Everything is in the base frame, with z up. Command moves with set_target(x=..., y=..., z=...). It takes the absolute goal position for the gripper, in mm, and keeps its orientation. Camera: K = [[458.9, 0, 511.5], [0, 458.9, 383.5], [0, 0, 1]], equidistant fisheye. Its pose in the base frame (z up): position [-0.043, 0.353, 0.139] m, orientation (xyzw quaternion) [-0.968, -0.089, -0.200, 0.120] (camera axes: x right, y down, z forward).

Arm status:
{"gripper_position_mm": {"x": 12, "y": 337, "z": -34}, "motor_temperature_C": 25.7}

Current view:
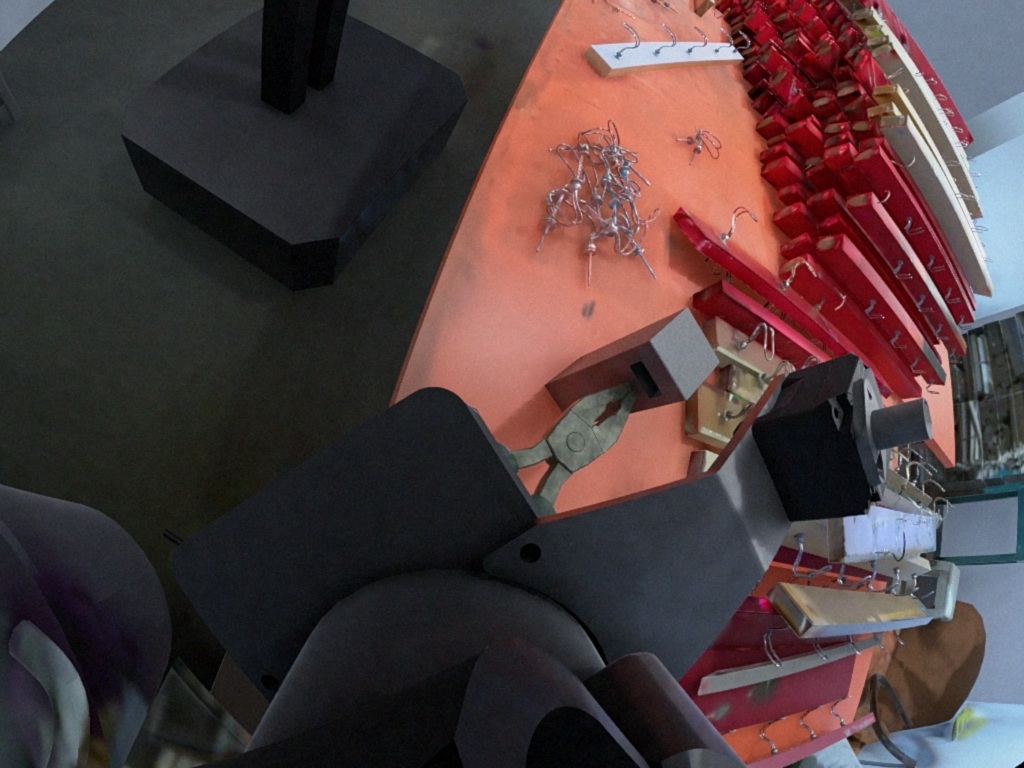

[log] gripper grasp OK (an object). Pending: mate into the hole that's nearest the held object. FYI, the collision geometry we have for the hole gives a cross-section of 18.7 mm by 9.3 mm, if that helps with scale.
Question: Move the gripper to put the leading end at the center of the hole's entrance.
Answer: set_target(x=11, y=339, z=-22)
